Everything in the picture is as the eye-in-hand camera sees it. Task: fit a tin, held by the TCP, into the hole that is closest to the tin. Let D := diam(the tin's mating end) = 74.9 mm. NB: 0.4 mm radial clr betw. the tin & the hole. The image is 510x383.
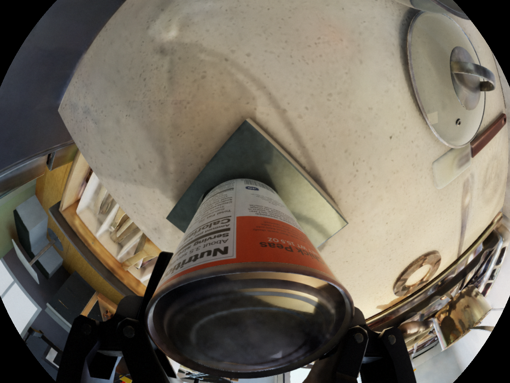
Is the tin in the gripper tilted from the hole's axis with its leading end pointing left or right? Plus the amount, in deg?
left, 6 degrees
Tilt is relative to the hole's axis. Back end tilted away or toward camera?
toward
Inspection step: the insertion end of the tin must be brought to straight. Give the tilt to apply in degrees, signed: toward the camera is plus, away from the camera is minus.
12°
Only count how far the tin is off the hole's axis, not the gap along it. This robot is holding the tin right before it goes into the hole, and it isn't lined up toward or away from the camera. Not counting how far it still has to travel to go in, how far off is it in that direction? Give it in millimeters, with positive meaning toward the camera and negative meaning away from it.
+7.4 mm
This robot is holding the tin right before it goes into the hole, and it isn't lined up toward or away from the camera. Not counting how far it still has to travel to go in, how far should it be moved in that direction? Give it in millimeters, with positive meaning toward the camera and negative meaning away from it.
-7.4 mm
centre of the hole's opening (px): x=235, y=221
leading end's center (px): x=242, y=222
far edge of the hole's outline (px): x=228, y=250
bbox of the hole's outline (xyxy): [196, 181, 277, 251]
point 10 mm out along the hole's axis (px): x=234, y=227
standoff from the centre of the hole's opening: 9.5 mm
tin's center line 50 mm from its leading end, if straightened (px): x=233, y=265
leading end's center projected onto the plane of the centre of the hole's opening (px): x=243, y=216
